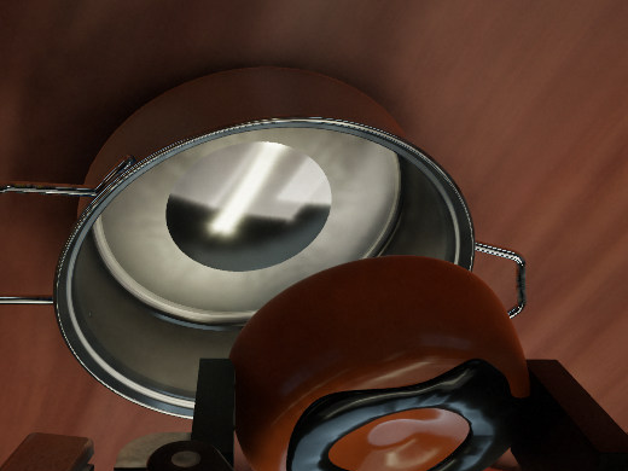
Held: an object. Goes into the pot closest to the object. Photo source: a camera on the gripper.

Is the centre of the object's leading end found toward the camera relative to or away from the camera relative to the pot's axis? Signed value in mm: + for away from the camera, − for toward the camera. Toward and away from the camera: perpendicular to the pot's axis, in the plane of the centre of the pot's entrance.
-0.3

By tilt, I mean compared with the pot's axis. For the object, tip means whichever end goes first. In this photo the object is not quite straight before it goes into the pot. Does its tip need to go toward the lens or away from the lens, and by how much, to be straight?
Away from the lens, 4°

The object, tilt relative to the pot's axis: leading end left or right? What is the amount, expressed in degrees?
0 deg
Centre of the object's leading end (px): [359, 342]
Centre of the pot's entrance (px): [268, 296]
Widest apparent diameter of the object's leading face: 269 px
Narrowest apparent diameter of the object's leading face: 152 px
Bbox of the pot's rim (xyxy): [59, 123, 467, 418]
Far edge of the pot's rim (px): [305, 409]
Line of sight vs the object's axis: 56 deg
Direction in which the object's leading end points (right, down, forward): [-0.16, -0.73, 0.67]
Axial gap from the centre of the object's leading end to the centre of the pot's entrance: 20.3 mm
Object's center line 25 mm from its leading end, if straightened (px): [391, 439]
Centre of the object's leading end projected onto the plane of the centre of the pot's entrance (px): [338, 276]
